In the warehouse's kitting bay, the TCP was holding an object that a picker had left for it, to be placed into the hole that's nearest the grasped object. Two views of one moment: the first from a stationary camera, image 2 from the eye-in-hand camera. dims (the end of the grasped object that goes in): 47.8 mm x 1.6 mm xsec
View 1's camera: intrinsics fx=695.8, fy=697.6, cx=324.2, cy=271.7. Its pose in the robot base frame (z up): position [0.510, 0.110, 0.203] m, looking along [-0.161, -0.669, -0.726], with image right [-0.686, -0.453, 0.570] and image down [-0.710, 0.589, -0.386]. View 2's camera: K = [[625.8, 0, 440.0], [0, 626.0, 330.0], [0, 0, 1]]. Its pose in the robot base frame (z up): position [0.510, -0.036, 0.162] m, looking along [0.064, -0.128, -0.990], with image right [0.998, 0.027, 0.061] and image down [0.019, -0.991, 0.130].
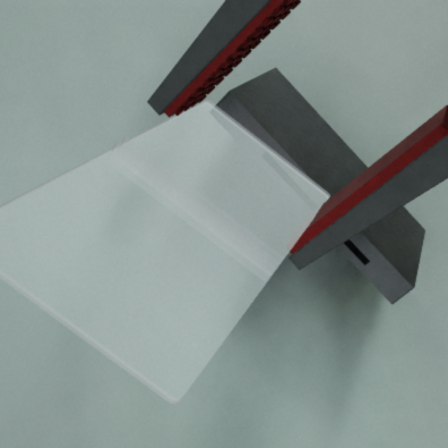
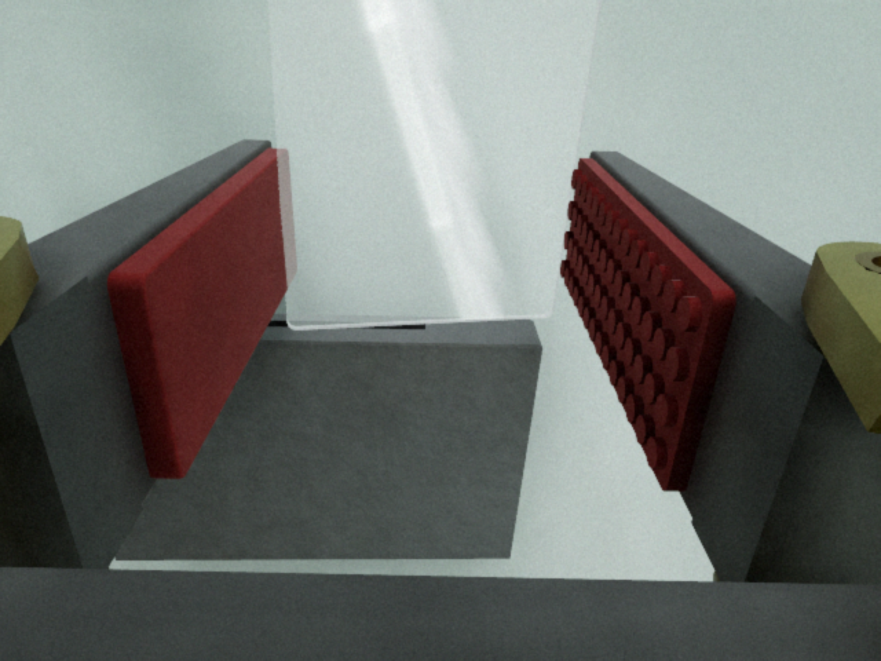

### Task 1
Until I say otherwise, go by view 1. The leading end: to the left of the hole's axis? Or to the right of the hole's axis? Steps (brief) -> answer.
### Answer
Leading end at (268, 149), hole at (316, 209)
Gap along the axis ≈ 2.9 mm
Pushed straight in, it lands at (271, 146)
Its miss has a component of 44.4 px left
Scale that way ≈ 3.07 px/mm
Offset = 44.4 / 3.07 = 14.5 mm
So: left
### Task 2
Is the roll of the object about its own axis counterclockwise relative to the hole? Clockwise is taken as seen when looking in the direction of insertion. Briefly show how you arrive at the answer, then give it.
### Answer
Across its leading end, its midline runs from (206, 100) to (329, 196)
Matched to the hole, that would run from (214, 90) to (321, 205)
So it's rolled about 10° counterclockwise
So: yes
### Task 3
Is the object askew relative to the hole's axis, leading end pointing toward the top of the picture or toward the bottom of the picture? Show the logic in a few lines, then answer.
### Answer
Leading end at (268, 149)
50 mm back along its center line: (205, 202)
If it were straight, that would be at (214, 196)
The difference has a component of 6.3 px toward the bottom of the picture
At about 3.92 px/mm, that's 6.3 / 3.92 = 1.6 mm
Its tail end leans asin(1.6 / 50) = 2° that way, so its leading end points toward the top of the picture
So: up
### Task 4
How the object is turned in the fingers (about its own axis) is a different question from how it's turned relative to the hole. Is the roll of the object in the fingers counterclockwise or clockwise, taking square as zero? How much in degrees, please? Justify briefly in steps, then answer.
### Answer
Across its leading end, its midline runs from (206, 100) to (329, 196)
Square in the fingers, that would run from (216, 88) to (319, 207)
So it's rolled about 13° counterclockwise
So: counterclockwise, 13°
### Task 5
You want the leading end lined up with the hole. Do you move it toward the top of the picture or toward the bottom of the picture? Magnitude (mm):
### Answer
down, 19.6 mm
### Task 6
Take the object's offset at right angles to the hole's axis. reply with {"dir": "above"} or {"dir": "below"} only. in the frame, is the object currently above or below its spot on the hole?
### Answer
{"dir": "above"}
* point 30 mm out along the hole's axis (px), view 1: (294, 242)
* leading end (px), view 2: (425, 321)
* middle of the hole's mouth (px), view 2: (292, 323)
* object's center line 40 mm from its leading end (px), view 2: (438, 80)
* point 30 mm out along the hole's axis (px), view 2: (279, 159)
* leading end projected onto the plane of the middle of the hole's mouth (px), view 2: (425, 335)
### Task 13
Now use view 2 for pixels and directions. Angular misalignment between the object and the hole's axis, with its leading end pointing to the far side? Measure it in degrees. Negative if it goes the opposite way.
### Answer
-3
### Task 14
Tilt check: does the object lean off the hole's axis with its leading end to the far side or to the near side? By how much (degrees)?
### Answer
near side, 3°
